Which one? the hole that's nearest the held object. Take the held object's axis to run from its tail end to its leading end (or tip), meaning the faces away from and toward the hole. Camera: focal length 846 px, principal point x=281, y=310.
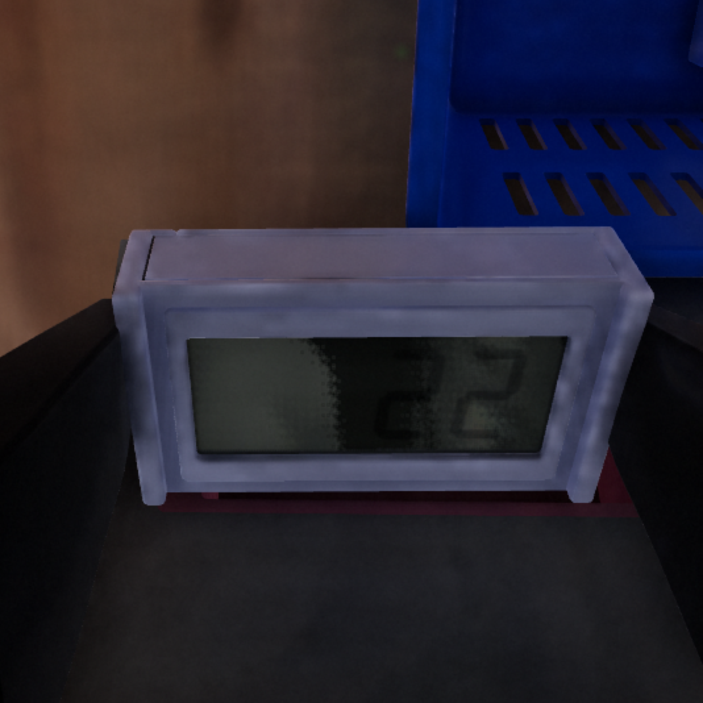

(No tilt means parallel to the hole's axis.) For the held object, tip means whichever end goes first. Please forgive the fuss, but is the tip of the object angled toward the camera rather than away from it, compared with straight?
Yes

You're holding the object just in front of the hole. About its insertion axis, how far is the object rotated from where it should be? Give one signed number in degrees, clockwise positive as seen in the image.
-2°

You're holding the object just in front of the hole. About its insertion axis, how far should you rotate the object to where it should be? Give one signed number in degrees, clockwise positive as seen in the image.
+2°

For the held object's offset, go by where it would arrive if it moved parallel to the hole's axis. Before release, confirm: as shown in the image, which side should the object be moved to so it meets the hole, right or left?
Right

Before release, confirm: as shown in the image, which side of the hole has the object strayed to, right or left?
Left

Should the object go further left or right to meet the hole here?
right

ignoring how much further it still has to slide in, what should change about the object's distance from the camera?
make it farther

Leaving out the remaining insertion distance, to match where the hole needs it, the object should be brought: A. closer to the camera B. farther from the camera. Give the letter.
B

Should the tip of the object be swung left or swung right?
It should be swung left.
